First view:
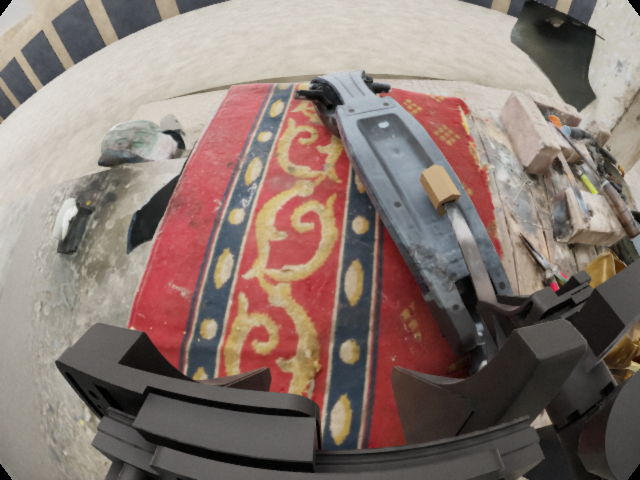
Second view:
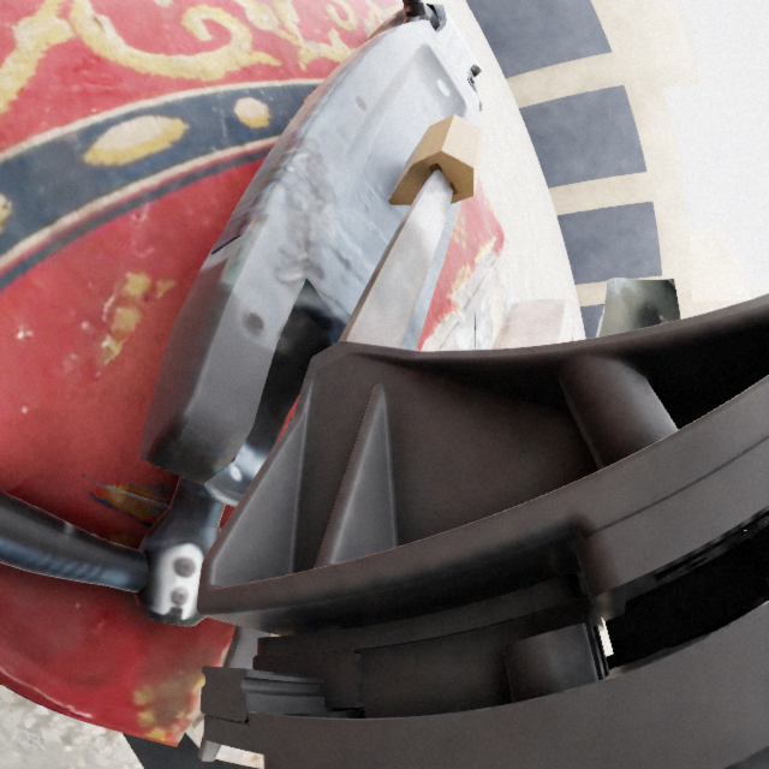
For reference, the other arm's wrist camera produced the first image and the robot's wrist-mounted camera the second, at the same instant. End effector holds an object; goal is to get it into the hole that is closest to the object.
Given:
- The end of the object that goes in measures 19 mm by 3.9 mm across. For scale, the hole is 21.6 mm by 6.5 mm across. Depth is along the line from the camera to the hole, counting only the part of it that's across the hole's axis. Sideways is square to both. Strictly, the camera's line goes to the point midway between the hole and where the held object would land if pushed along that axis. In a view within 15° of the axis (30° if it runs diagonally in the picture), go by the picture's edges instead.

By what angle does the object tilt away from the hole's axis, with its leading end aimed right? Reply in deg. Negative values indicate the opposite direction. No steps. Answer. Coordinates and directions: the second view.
3.7
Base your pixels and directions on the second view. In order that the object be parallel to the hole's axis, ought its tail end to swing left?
No
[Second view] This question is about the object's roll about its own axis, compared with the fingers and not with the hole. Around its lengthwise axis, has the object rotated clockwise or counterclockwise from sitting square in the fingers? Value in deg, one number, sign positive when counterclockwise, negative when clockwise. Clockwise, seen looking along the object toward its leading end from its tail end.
3.5
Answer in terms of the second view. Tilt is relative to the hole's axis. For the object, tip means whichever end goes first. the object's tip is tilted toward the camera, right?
no
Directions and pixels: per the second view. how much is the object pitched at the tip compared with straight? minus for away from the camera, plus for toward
-5.5°
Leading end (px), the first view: [449, 202]
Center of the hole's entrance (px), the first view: [448, 202]
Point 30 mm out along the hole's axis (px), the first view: [459, 222]
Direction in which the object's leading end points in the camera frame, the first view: [-0.16, -0.87, 0.46]
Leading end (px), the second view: [444, 180]
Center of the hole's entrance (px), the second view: [443, 179]
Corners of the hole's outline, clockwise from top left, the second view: [427, 166], [437, 162], [459, 192], [449, 196]
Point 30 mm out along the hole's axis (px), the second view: [433, 213]
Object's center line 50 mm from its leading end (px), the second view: [420, 232]
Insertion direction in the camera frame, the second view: [0.27, -0.87, 0.41]
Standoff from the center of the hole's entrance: 0.9 mm
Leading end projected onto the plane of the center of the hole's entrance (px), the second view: [444, 180]
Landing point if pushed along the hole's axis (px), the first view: [448, 202]
